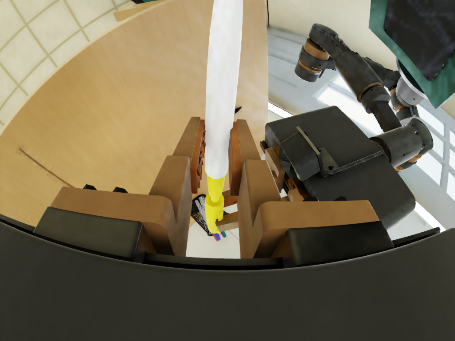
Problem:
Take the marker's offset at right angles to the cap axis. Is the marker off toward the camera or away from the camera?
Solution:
toward the camera
